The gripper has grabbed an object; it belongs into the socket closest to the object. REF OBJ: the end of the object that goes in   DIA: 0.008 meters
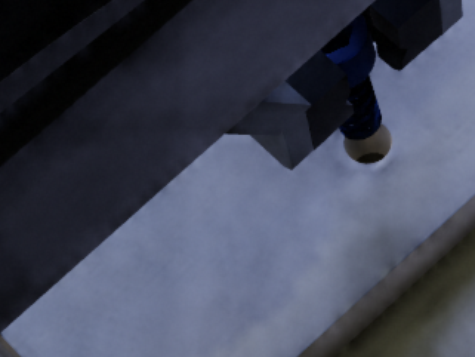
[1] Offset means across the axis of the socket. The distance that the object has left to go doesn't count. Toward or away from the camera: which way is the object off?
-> Toward the camera
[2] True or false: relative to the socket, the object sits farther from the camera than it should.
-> False
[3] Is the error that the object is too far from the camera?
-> No
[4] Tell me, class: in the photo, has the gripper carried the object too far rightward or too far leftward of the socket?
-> It has carried it too far leftward.
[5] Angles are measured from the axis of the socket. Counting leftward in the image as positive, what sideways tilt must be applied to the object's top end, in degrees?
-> -5°
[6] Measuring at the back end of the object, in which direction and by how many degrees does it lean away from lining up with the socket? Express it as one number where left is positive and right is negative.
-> +5°
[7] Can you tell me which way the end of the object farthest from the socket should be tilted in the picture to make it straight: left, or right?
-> Right
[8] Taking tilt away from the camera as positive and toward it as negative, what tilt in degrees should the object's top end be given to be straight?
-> -6°
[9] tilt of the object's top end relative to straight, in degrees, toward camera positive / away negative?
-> -6°
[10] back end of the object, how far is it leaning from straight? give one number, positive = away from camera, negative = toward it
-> +6°
